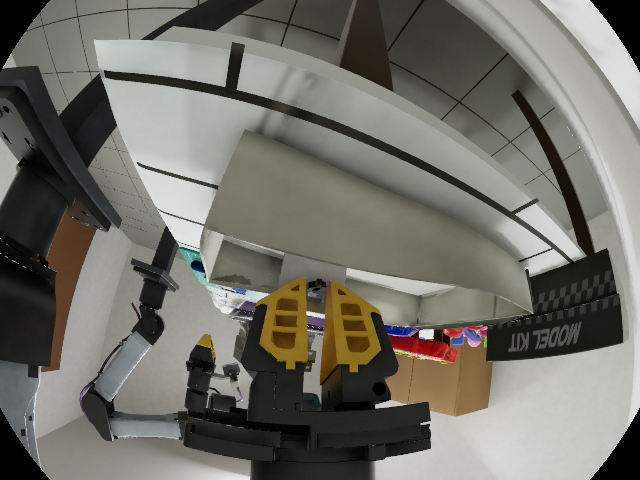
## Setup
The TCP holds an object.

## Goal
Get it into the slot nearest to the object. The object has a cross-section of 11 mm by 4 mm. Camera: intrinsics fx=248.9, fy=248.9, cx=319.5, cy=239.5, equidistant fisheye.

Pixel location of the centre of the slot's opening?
[316, 297]
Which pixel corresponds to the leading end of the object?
[313, 290]
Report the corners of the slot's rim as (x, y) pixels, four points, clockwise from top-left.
[308, 292], [325, 295], [324, 302], [306, 299]
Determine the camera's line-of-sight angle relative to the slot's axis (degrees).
14°
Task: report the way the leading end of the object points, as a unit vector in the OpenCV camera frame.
[-0.18, 0.40, 0.90]
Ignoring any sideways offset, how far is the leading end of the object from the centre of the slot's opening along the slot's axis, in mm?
Hard to tell from nearly end-on: roughly 0 to 15 mm. A side view would settle it.
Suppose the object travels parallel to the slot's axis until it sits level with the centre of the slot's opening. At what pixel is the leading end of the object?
[311, 292]
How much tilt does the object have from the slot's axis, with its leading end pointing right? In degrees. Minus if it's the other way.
0
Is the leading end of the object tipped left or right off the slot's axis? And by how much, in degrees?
0°
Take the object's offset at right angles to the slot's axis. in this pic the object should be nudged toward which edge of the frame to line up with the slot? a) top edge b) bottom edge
b
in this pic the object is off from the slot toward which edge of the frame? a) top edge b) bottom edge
a
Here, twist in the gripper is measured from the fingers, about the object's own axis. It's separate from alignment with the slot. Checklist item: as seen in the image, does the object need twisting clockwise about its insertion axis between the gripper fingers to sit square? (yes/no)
Yes
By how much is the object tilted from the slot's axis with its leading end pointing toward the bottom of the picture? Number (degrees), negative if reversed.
1
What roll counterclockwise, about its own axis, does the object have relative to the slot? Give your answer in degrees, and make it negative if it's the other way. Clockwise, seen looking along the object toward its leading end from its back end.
13
